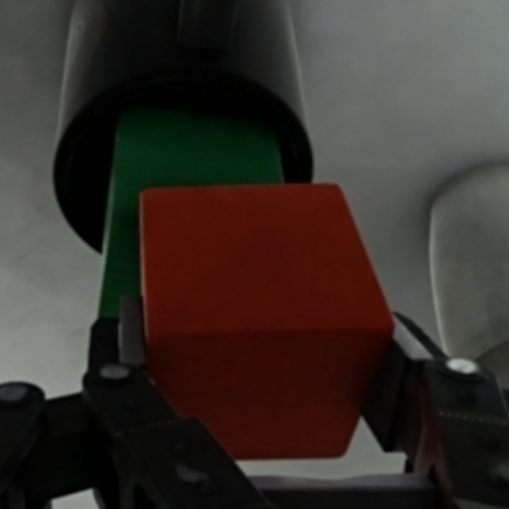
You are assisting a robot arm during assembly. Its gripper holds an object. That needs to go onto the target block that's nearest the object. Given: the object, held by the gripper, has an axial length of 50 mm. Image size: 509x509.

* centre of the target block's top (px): [185, 283]
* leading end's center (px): [231, 258]
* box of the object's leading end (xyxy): [140, 180, 340, 322]
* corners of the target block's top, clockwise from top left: [111, 213], [293, 234], [245, 339], [96, 324]
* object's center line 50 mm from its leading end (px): [257, 405]
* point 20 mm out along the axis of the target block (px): [186, 337]
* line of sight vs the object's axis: 42°
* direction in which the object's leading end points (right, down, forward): [0.00, -0.74, 0.67]
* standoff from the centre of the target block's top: 4.3 mm
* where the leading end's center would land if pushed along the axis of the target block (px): [230, 247]
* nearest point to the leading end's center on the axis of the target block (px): [185, 294]

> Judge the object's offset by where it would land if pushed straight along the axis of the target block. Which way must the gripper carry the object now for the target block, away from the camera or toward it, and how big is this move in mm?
Away from the camera, 14.2 mm.

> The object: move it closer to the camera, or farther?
Farther

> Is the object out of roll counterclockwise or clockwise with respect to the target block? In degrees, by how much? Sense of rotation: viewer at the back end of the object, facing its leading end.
counterclockwise, 9°

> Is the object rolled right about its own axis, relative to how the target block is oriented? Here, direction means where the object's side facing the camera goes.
no

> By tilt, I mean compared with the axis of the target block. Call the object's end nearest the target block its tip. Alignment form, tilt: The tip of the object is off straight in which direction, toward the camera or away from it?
The tip is off straight by 6° away from the camera.

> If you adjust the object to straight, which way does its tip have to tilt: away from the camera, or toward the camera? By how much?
Toward the camera, 6 degrees

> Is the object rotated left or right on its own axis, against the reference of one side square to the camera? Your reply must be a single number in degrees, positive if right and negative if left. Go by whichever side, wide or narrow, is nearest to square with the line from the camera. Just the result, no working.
13

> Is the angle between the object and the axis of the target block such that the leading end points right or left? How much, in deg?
left, 4°

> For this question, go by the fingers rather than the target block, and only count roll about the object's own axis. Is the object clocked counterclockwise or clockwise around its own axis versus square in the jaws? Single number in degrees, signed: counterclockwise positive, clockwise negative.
1
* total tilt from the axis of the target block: 7°
